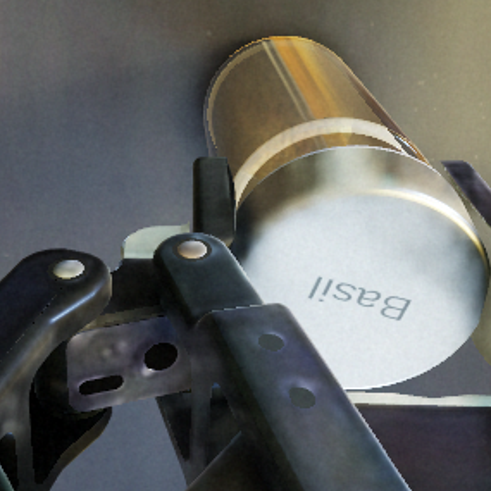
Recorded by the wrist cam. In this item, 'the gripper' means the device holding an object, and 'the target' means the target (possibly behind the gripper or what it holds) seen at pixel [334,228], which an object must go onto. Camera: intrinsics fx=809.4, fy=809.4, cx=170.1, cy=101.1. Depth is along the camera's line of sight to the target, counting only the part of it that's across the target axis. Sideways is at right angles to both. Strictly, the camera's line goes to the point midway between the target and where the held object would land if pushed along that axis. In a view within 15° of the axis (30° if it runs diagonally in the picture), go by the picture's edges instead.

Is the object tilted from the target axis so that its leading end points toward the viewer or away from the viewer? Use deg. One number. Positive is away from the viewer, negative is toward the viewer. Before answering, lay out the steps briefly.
Leading end at [346, 247]
10 mm back along its center line: [355, 283]
If it were straight, that would be at [358, 275]
The difference has a component of 7.1 px away from the viewer
At about 5.1 px/mm, that's 7.1 / 5.1 = 1.4 mm
Its tail end leans asin(1.4 / 10) = 8° that way, so its leading end points toward the viewer
Answer: -8
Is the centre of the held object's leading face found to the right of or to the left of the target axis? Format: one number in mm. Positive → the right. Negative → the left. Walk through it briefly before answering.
Leading end at [346, 247], target at [334, 228]
Gap along the axis ≈ 8.8 mm
Pushed straight on, it lands at [336, 226]
Its miss has a component of 1.8 px to the right
Scale that way ≈ 5.18 px/mm
Offset = 1.8 / 5.18 = 0.3 mm
Answer: 0.3
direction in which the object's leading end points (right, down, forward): [0.03, -0.46, 0.89]
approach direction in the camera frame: [-0.01, -0.30, 0.95]
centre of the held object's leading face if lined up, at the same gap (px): [344, 249]
